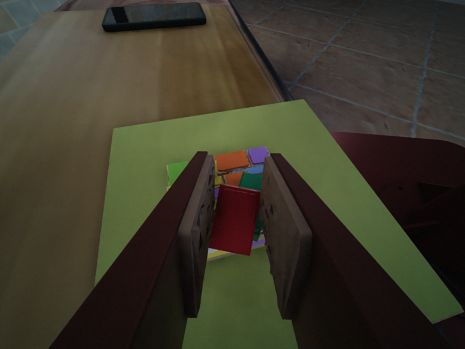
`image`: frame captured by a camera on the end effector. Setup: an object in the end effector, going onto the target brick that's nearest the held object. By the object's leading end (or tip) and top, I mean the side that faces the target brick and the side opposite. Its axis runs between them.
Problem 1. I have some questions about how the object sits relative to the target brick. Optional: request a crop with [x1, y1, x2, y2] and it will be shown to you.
[70, 129, 290, 349]
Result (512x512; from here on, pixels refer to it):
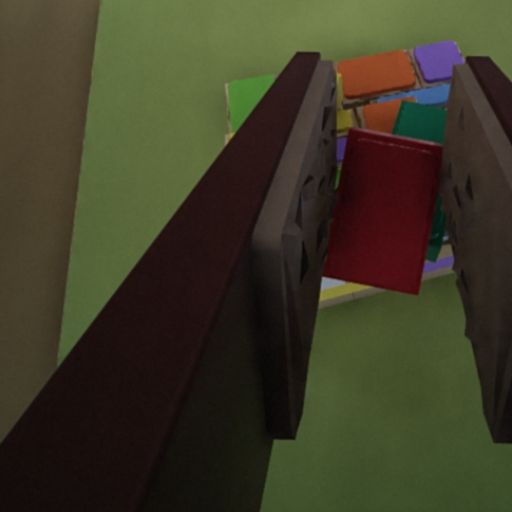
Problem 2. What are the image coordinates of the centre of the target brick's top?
[420, 162]
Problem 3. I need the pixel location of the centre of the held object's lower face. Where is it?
[383, 200]
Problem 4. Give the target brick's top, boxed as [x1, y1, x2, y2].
[368, 98, 465, 238]
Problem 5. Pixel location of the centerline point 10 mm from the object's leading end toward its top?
[383, 212]
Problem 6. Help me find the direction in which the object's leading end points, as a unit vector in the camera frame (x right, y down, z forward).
[0.00, 0.01, 1.00]
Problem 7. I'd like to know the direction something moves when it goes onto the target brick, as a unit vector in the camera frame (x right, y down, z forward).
[-0.01, 0.57, 0.82]
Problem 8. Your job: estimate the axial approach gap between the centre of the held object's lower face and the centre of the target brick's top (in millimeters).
9 mm
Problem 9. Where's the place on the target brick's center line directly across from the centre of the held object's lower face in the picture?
[424, 141]
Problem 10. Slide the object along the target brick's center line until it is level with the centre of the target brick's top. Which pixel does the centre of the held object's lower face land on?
[382, 217]
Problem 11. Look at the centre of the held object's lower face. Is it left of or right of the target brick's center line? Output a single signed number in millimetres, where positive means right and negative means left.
-6
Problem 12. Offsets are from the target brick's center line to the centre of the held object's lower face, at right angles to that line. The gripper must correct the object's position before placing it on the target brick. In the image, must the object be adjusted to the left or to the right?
To the right
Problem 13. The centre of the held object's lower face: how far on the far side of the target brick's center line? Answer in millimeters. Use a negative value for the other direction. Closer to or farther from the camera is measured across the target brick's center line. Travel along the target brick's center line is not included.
-13
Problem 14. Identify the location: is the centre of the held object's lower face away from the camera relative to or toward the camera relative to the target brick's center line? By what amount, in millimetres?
Toward, 13 mm
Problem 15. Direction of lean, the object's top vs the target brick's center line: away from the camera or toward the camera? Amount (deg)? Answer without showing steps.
Toward, 34°
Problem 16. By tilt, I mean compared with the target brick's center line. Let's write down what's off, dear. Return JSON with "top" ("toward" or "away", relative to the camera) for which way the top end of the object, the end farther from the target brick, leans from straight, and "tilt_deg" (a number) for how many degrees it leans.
{"top": "toward", "tilt_deg": 34}
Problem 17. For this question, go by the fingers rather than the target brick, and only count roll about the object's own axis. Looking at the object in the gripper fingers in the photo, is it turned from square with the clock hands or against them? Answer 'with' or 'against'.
with
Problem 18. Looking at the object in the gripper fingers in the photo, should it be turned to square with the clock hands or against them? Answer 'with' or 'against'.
against
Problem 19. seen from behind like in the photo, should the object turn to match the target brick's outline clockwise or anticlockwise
clockwise
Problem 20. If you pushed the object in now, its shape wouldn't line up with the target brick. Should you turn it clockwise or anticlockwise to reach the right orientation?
Turn it clockwise.
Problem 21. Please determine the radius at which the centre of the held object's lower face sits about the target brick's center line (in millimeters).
15 mm
